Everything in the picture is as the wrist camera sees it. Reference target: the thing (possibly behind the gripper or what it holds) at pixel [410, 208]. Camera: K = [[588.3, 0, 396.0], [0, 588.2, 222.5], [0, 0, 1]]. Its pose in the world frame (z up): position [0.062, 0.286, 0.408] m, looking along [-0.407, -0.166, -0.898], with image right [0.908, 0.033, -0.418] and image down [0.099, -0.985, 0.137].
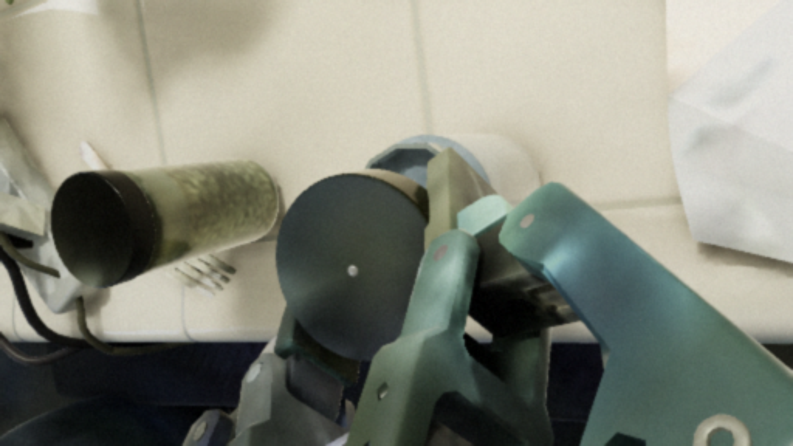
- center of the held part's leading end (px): [377, 258]
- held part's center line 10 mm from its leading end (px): [358, 268]
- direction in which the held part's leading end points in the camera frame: [0.42, -0.17, 0.89]
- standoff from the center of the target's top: 0.0286 m
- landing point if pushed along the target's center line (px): [421, 239]
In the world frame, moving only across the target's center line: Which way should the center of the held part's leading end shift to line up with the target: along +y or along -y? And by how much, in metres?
+y, 0.0088 m
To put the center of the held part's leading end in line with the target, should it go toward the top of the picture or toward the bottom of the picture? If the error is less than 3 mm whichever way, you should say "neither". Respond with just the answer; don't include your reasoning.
up
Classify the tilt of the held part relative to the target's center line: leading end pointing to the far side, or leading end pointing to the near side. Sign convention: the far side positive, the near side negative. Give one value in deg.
-0.9
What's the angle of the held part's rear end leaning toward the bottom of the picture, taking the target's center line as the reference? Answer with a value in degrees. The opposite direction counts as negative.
1.8
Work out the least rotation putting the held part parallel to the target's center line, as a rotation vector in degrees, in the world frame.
[-2, 0, 0]
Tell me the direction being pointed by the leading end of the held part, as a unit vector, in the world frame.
[0.00, 0.04, -1.00]
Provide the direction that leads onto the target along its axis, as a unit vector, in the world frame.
[0.00, 0.00, -1.00]
